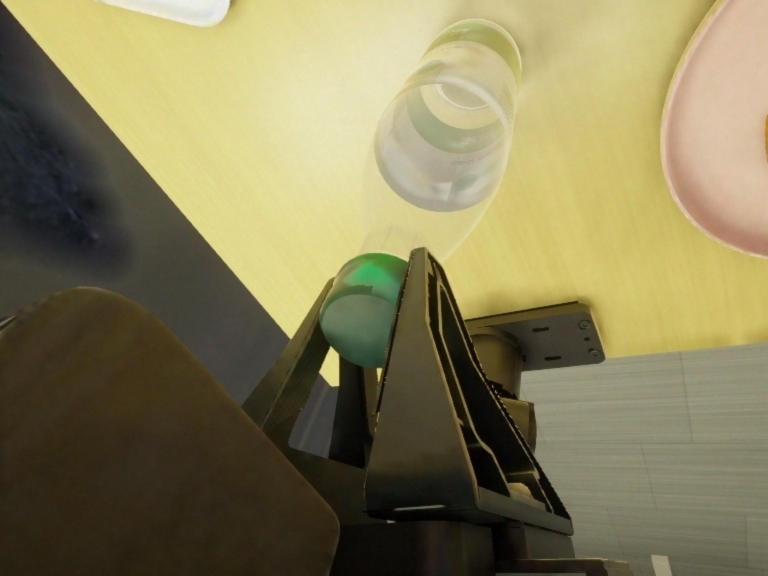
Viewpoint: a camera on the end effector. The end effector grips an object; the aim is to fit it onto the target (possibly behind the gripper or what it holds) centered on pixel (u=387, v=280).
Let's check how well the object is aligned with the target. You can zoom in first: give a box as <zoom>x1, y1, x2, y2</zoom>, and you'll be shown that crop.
<zoom>310, 210, 450, 350</zoom>
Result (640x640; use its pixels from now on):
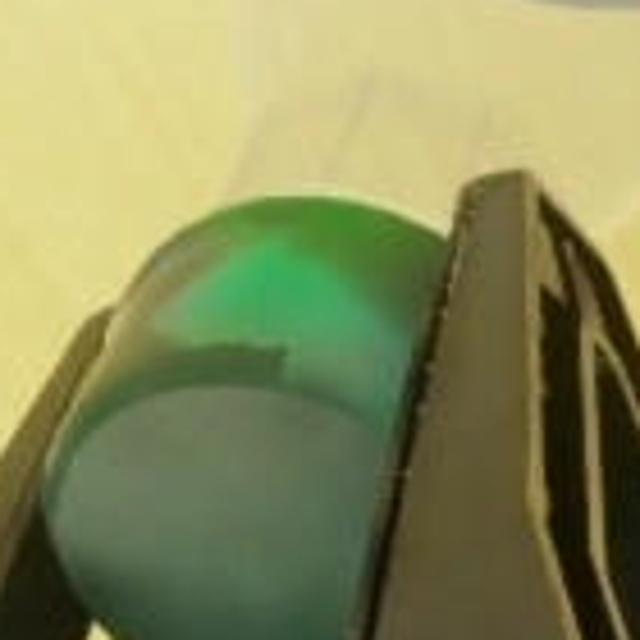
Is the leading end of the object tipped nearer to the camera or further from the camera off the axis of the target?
Further
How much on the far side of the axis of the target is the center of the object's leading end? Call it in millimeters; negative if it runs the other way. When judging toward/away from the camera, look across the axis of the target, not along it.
2.4
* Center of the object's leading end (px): [330, 395]
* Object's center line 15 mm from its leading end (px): [277, 528]
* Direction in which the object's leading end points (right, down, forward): [0.22, -0.55, 0.80]
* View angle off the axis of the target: 44°
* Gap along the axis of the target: 5.2 mm
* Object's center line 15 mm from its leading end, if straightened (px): [268, 551]
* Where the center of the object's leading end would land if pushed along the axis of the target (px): [349, 347]
